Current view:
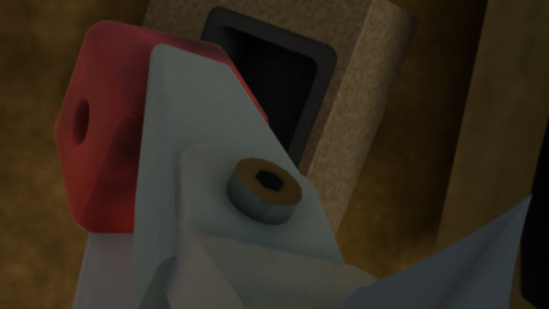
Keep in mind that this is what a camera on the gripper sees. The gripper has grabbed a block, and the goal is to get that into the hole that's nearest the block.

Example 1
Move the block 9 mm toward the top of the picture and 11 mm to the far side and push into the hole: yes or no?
No. Tilt the block's rear end 21° to the near side, pivoting on its leading end. Turn it 19° counterclockwise, as seen from its rear end. Then make that move, and push it straight in.
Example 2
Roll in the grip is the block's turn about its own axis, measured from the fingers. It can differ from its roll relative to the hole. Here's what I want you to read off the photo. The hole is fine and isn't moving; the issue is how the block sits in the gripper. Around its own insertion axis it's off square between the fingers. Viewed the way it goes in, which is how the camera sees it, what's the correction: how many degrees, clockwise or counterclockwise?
2 degrees counterclockwise
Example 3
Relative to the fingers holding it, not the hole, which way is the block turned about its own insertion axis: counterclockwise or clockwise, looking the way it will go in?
Clockwise
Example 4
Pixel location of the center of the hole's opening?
(243, 104)
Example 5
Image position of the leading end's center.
(220, 137)
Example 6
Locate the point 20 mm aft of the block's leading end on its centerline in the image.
(141, 128)
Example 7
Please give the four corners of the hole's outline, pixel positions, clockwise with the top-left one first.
(217, 22), (320, 61), (272, 193), (178, 140)
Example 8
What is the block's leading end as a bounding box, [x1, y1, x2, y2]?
[177, 43, 279, 237]
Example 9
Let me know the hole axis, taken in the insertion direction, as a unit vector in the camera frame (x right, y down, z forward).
[0.59, 0.06, 0.81]
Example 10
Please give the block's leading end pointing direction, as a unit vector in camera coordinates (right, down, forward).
[0.83, 0.12, 0.54]
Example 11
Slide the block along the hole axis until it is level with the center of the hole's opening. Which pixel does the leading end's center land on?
(273, 140)
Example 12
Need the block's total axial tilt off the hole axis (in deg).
21
